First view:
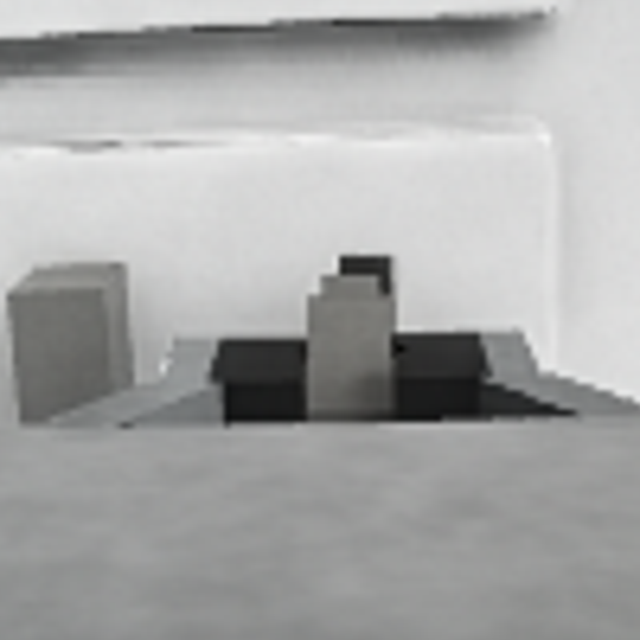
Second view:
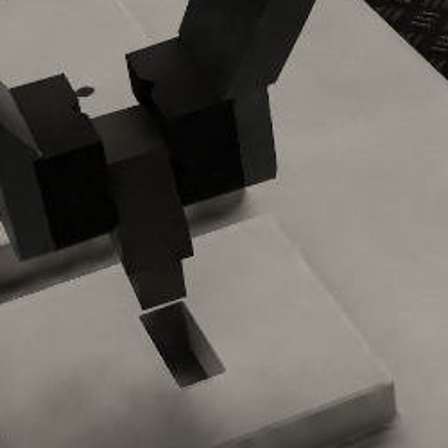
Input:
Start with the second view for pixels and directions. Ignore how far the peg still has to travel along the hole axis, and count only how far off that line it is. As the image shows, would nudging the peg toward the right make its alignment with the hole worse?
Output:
No

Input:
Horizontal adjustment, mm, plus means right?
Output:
2.7 mm

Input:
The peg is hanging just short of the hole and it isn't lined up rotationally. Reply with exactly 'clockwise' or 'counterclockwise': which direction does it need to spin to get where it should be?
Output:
counterclockwise

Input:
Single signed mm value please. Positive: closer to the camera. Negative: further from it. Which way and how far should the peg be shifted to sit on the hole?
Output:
1.3

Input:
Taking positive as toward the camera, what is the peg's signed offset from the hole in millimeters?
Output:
-1.3 mm

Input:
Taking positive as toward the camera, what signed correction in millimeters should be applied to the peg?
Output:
+1.3 mm

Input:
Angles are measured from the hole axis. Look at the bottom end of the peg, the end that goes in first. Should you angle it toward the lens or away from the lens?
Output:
toward

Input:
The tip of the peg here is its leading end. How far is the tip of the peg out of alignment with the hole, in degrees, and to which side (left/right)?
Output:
1.7 degrees, left

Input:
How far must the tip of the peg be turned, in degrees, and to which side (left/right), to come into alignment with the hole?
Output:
1.7 degrees, right

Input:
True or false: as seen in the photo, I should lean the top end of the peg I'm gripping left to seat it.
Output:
True
